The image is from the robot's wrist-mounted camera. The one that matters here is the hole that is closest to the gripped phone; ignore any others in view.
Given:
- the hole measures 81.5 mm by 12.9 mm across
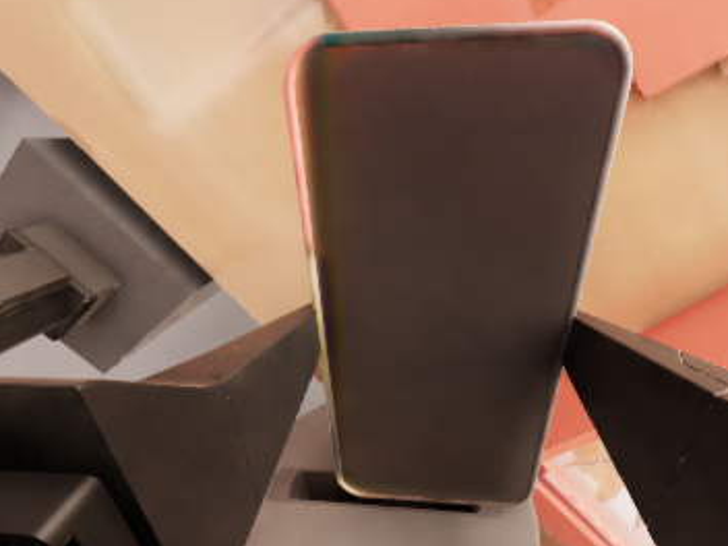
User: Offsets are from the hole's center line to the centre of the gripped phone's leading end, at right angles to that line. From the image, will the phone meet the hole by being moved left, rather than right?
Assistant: Yes
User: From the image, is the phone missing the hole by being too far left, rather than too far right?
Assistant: No
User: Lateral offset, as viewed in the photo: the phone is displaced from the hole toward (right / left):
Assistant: Right
